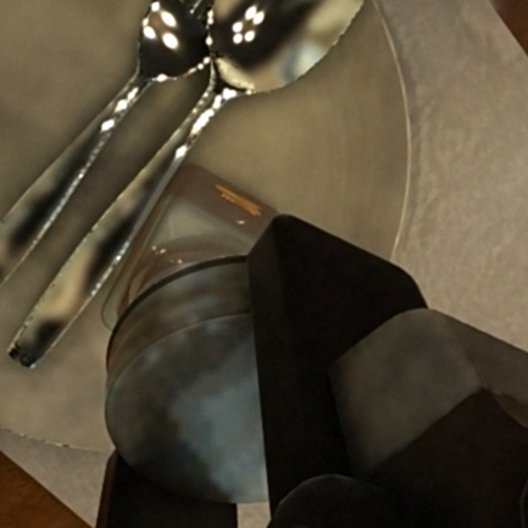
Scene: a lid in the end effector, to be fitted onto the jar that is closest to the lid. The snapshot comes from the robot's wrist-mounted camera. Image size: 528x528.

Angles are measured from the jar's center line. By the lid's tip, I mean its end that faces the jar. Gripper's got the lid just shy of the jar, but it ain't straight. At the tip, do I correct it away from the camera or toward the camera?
Away
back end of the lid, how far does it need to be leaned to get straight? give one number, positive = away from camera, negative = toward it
-18.7°
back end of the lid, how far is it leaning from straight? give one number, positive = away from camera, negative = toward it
+18.7°
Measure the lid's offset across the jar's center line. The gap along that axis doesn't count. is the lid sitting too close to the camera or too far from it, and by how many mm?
too close to the camera, 9.3 mm
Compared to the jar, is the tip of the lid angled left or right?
Left.
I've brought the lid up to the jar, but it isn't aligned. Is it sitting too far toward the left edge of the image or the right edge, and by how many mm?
The right edge, 9.3 mm
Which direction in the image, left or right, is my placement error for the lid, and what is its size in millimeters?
Right, 9.3 mm
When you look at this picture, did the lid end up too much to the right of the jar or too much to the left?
right
